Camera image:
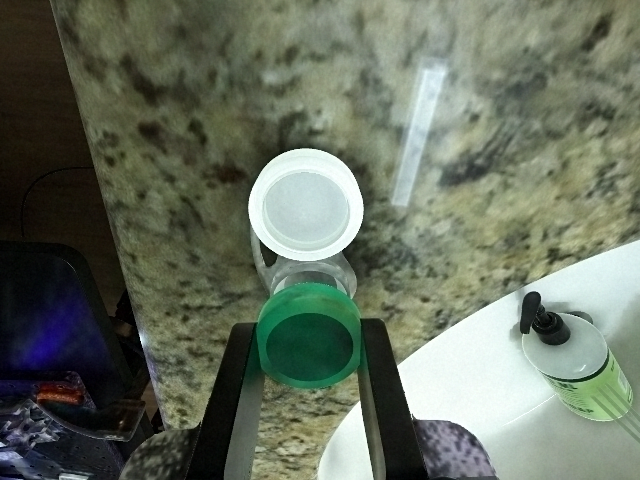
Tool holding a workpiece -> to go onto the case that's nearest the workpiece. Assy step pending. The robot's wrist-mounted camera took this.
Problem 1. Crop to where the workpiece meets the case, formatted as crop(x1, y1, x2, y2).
crop(220, 230, 380, 390)
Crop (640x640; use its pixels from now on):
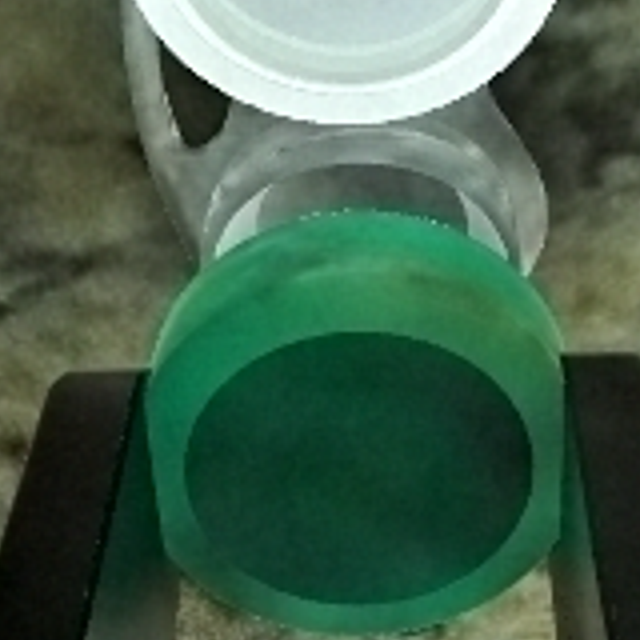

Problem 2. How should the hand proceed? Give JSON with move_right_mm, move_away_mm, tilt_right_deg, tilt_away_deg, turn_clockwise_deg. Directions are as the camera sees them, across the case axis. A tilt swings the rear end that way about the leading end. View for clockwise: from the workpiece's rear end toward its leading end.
{"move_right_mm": -0.1, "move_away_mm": 0.2, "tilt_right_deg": -1, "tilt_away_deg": 8, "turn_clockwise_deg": 0}
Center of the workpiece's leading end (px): (360, 388)
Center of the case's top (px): (361, 283)
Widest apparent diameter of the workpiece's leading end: 414 px
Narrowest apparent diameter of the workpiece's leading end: 336 px
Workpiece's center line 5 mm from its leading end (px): (359, 434)
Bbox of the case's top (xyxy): [198, 152, 523, 397]
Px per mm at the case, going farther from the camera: 9.1
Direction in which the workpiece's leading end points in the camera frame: [-0.03, -0.38, 0.92]
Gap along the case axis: 11.5 mm
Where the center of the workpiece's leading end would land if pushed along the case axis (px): (362, 281)
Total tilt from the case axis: 8 degrees
